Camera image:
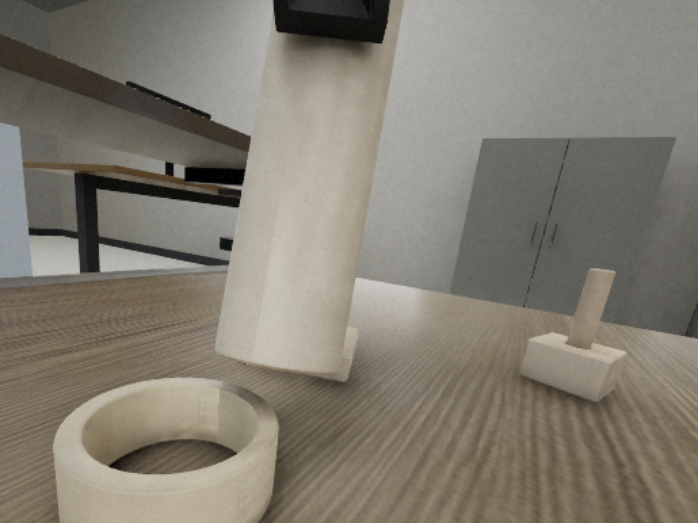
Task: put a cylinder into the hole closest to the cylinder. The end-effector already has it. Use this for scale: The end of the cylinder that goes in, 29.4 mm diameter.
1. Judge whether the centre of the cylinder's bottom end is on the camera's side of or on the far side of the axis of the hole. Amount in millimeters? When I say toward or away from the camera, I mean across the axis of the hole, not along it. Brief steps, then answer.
Lower end at (277, 362), hole at (176, 418)
Gap along the axis ≈ 8.5 mm
Pushed straight in, it lands at (274, 394)
Its miss has a component of 25.4 px away from the camera
Scale that way ≈ 2.21 px/mm
Offset = 25.4 / 2.21 = 11.5 mm
=> Far side, 11.5 mm
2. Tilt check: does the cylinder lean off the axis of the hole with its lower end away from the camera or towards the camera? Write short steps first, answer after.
If it were straight, the cylinder would be seen about 68° from end-on
It's seen about 83° from end-on
Its top leans 83 - 68 = 15° away from the camera, so its lower end points towards the camera
=> Towards
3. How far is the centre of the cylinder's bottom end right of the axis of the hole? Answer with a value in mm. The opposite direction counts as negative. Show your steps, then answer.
Lower end at (277, 362), hole at (176, 418)
Gap along the axis ≈ 8.5 mm
Pushed straight in, it lands at (274, 394)
Its miss has a component of 95.2 px right
Scale that way ≈ 4.61 px/mm
Offset = 95.2 / 4.61 = 20.7 mm
=> 20.7
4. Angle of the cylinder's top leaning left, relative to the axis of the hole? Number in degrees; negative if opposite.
-6
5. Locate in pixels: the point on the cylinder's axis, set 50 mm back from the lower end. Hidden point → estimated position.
(313, 152)
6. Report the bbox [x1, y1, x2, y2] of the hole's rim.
[81, 383, 257, 472]
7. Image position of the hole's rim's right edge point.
(259, 419)
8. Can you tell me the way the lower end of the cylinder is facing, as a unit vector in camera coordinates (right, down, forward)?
[-0.17, 0.99, 0.01]
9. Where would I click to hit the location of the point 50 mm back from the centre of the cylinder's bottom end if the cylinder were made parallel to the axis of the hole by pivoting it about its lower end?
(298, 128)
